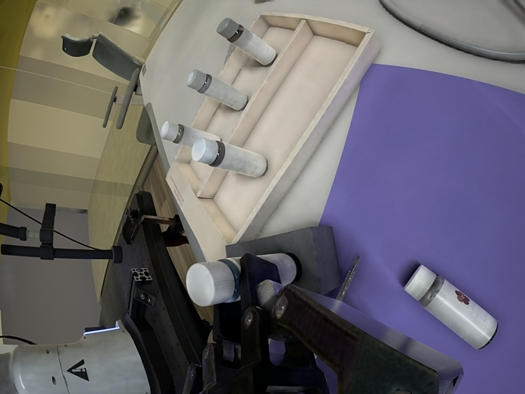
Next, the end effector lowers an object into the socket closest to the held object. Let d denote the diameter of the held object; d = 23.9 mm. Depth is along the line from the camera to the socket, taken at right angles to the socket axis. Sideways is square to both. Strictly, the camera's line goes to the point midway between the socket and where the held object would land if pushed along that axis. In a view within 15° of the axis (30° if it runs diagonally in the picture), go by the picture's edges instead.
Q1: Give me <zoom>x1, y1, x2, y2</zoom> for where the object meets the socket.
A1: <zoom>160, 170, 360, 370</zoom>
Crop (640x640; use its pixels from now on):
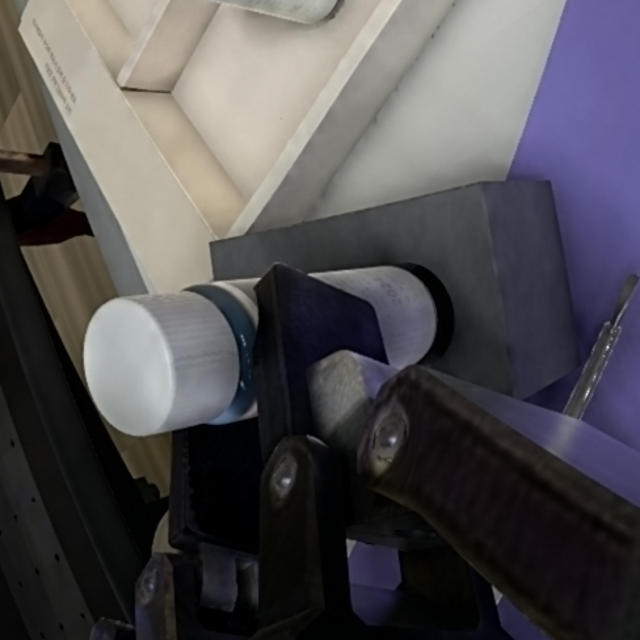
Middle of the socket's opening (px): (406, 316)
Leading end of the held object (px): (394, 317)
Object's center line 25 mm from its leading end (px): (331, 331)
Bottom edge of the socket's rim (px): (419, 369)
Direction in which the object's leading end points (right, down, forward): [0.57, 0.15, 0.80]
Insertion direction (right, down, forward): [0.65, 0.10, 0.75]
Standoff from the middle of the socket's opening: 4.9 mm
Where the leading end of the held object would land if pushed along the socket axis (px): (406, 314)
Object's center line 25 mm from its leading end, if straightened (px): (321, 334)

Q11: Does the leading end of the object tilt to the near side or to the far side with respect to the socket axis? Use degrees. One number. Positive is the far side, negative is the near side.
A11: +6

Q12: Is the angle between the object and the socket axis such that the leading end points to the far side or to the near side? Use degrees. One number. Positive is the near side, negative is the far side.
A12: -6
